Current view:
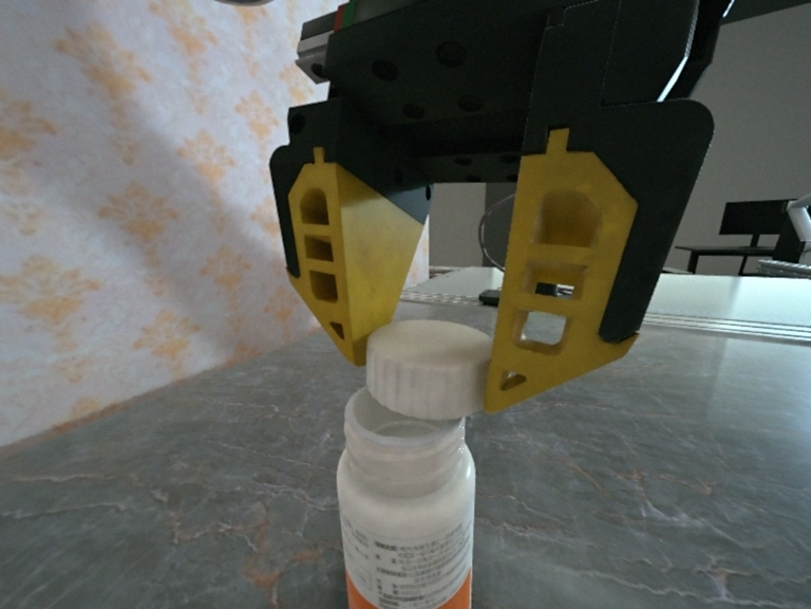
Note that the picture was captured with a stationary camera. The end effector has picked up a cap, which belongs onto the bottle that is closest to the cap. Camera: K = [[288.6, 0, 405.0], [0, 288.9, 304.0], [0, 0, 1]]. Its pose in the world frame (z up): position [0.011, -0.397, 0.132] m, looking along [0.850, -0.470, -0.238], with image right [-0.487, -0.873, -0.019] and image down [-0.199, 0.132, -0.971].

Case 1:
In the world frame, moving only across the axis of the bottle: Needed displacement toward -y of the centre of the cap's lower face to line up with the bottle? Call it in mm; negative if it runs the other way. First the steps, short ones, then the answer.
Move to the right ≈ -8.2 mm, along [-0.52, -0.86, 0.00]
Move further from the camera ≈ -9.3 mm, along [0.86, -0.52, 0.00]
y: -8.2 × -0.86 + -9.3 × -0.52 = 11.9 mm
So: -11.9

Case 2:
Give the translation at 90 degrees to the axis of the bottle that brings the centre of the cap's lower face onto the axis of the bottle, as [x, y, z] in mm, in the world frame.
[-3.7, 11.8, 0.0]

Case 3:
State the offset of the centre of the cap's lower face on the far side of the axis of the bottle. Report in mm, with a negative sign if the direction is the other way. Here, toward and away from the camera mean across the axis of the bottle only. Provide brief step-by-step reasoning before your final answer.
Lower end at x=429, y=380, bottle at x=403, y=402
Gap along the axis ≈ 2.7 mm
Pushed straight on, it lands at x=429, y=387
Its miss has a component of 15.7 px further from the camera
Scale that way ≈ 1.68 px/mm
Offset = 15.7 / 1.68 = 9.3 mm
So: +9.3

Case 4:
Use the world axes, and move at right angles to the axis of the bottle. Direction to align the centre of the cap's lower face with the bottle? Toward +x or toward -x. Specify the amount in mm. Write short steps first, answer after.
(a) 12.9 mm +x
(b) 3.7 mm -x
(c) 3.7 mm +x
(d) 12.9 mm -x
Move to the right ≈ -8.2 mm, along [-0.52, -0.86, 0.00]
Move further from the camera ≈ -9.3 mm, along [0.86, -0.52, 0.00]
x: -8.2 × -0.52 + -9.3 × 0.86 = -3.7 mm
So: b

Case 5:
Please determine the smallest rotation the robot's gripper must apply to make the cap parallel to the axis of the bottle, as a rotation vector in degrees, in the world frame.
[-2, 2, 0]

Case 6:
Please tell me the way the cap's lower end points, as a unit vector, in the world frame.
[0.04, 0.03, -1.00]

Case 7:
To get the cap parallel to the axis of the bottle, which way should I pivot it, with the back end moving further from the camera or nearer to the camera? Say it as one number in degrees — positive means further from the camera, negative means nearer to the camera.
+1

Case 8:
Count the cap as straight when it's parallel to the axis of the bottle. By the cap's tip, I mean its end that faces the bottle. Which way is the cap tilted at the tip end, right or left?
Left

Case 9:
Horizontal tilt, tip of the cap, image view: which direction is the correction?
Right
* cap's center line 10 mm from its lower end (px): x=431, y=352
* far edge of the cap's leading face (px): x=427, y=353
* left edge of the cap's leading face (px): x=367, y=377
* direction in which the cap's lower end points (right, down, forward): [-0.03, 0.97, 0.26]
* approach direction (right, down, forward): [0.02, 0.97, 0.24]
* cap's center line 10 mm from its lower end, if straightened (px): x=429, y=352
